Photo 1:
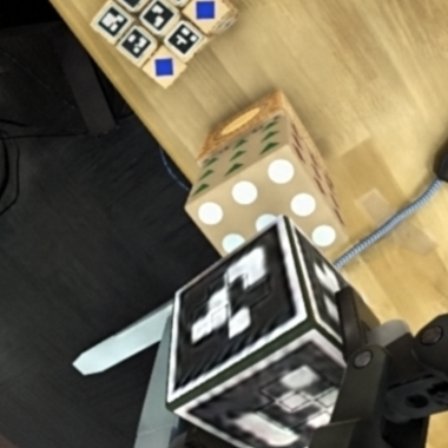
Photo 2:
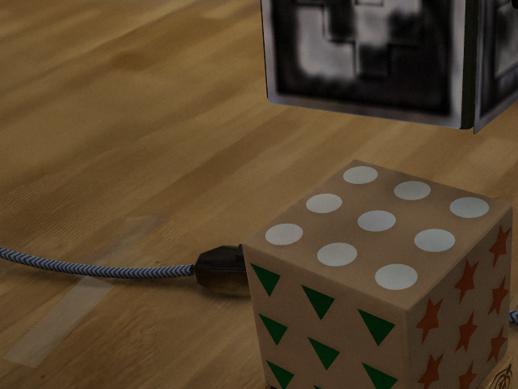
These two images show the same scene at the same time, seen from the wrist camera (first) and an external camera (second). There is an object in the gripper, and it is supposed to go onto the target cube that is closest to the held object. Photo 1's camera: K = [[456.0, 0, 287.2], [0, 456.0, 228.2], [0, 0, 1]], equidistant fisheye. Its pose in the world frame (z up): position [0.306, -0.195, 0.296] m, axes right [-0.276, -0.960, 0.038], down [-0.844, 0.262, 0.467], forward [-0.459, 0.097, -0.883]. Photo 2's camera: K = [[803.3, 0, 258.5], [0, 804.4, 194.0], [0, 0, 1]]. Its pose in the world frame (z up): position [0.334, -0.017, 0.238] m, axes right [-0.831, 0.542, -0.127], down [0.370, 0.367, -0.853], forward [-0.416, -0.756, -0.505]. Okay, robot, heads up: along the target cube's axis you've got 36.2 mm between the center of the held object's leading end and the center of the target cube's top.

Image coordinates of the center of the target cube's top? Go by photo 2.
(376, 219)
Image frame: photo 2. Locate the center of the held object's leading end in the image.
(412, 90)
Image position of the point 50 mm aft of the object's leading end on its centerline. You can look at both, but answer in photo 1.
(286, 397)
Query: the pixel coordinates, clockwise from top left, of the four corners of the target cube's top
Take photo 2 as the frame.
(241, 238), (353, 156), (513, 199), (408, 304)
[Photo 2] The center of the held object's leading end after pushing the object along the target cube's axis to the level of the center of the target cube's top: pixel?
(416, 207)
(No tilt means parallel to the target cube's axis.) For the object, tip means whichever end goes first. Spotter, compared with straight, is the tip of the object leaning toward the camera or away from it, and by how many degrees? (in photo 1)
Toward the camera, 5°
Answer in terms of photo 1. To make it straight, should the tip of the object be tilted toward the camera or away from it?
The tip should be tilted 5° away from the camera.
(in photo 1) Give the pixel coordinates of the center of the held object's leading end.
(270, 295)
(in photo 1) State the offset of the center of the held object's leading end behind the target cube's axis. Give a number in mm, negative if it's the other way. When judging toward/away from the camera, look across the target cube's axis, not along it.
+12.3
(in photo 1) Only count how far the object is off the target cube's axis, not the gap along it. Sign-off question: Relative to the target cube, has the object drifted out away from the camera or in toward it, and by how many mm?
Out away from the camera, 12.3 mm
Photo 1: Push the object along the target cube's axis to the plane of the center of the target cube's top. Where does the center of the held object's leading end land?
(269, 249)
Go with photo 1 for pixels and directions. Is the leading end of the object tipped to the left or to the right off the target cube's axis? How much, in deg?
Left, 5°
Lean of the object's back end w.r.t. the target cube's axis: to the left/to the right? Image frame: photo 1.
Right
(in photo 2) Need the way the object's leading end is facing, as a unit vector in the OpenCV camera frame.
[0.07, 0.91, 0.41]
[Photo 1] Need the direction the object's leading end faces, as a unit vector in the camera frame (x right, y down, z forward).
[-0.13, -0.54, 0.83]
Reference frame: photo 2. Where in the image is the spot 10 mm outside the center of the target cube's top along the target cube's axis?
(374, 188)
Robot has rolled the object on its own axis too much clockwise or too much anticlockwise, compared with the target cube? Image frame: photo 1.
anticlockwise
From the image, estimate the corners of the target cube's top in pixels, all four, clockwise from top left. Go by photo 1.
(184, 209), (288, 145), (350, 240), (251, 293)
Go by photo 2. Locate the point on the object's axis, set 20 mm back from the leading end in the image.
(412, 13)
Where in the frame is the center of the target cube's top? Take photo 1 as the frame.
(268, 225)
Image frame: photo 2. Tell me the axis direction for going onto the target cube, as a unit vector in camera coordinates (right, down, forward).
[0.13, 0.85, 0.51]
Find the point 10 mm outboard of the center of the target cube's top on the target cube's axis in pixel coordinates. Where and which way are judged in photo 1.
(268, 236)
